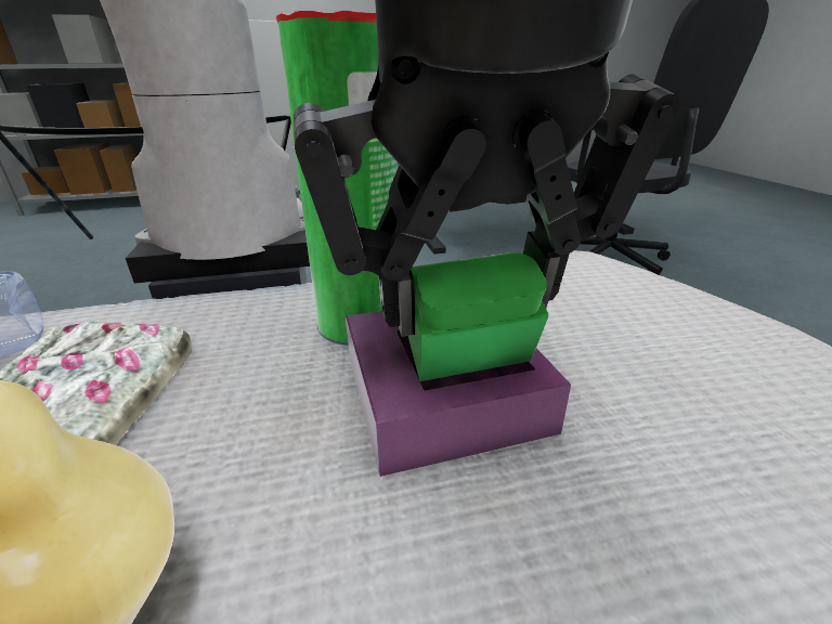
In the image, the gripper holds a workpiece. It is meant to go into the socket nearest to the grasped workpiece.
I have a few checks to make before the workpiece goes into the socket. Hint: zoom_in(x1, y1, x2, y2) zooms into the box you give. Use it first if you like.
zoom_in(290, 150, 580, 440)
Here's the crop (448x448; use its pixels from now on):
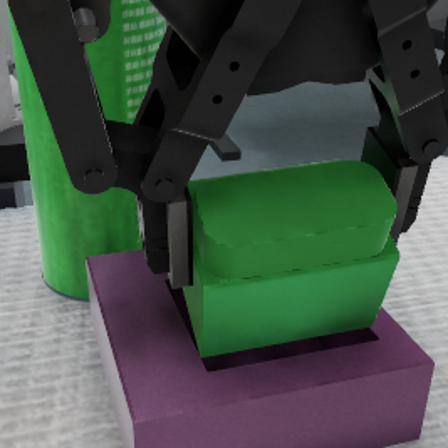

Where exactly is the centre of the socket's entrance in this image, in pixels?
(264, 307)

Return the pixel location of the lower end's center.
(264, 274)

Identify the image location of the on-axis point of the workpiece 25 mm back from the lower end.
(271, 228)

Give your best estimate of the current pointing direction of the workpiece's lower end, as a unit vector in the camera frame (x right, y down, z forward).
[-0.01, 0.63, 0.77]

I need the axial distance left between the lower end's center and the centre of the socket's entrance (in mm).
14.4

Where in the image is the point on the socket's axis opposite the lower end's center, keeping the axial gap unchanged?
(266, 274)

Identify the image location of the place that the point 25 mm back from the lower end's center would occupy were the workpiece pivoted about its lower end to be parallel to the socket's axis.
(267, 212)

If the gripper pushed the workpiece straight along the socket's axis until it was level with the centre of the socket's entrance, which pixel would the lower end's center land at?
(263, 307)

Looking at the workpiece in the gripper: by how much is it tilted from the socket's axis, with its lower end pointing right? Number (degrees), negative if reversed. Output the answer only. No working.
-4

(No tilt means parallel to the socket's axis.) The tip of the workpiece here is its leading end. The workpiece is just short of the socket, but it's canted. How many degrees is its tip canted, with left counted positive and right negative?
+4°

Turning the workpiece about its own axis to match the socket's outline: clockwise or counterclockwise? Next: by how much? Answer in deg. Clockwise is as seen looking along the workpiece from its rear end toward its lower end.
3° counterclockwise

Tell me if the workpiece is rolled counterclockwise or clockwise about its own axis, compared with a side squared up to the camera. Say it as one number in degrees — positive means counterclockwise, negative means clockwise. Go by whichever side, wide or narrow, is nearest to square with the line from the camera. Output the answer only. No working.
+23

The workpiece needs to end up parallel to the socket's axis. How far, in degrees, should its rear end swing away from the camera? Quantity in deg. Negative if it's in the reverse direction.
+21

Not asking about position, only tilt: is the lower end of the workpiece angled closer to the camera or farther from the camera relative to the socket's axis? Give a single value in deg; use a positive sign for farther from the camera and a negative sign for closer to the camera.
+21
